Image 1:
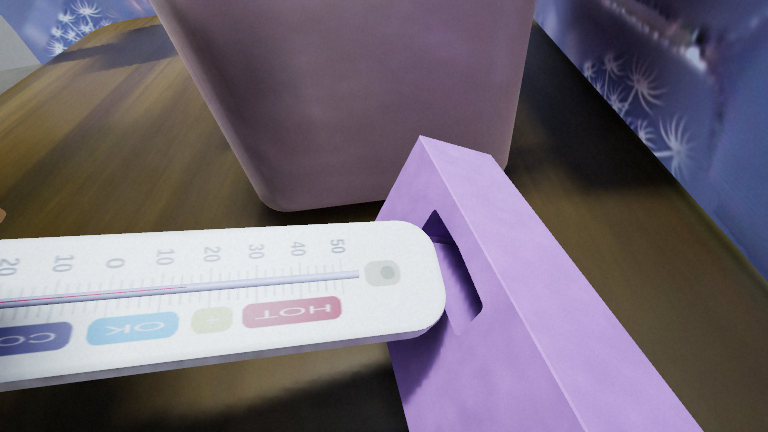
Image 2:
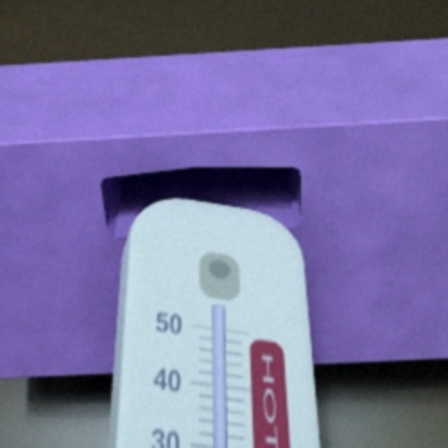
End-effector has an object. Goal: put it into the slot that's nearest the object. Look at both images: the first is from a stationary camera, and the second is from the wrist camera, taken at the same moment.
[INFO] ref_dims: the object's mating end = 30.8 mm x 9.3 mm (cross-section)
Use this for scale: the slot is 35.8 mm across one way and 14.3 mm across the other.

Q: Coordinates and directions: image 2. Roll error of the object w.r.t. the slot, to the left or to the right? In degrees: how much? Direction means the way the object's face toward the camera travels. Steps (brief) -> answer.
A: Across its leading end, its midline runs from x=154, y=207 to x=268, y=225
Matched to the slot, that would run from x=154, y=219 to x=271, y=214
So it's rolled about 17° to the right
Final answer: Right, 17°
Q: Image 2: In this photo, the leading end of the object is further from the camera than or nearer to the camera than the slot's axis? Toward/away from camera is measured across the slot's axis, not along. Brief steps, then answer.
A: Image 2: leading end at x=212, y=216, slot at x=201, y=200
Image 1: leading end at x=436, y=274, slot at x=445, y=265
Let g be the gap along the axis, d the offset away from image 2's camera, and s the offset to the right in image 2
s ≈ 1.9 mm
In image 2 it looks 2.9 mm out along the axis: 0.55 g + 0.83 d - 0.01 s = 2.9
In image 1 it looks 2.4 mm out along the axis: 0.81 g + 0.44 d - 0.38 s = 2.4
Solving: g = 3.0 mm, d = 1.5 mm
Final answer: Further
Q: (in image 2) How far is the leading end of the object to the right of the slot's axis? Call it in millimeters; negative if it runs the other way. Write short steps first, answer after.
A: Leading end at x=212, y=216, slot at x=201, y=200
Gap along the axis ≈ 2.9 mm
Pushed straight in, it lands at x=212, y=207
Its miss has a component of 10.3 px to the right
Scale that way ≈ 5.5 px/mm
Offset = 10.3 / 5.5 = 1.9 mm
Final answer: +1.9
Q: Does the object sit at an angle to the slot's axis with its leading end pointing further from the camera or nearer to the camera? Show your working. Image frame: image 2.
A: If it were straight, the object would be seen about 35° from end-on
It's seen about 50° from end-on
Its tail end leans 50 - 35 = 15° further from the camera, so its leading end points nearer to the camera
Final answer: Nearer
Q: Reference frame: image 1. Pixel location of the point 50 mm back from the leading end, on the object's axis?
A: x=242, y=291
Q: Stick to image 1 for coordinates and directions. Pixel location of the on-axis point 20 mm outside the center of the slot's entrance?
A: x=381, y=258
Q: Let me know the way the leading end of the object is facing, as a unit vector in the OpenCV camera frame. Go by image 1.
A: [0.97, -0.04, 0.25]
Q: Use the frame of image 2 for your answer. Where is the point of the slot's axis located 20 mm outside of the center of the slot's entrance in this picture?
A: x=201, y=268
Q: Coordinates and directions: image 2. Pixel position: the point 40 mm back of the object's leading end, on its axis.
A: x=214, y=421
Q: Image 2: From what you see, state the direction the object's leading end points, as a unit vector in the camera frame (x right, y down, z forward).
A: [0.01, -0.75, 0.66]
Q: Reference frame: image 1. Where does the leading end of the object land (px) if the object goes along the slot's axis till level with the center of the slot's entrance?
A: x=445, y=274
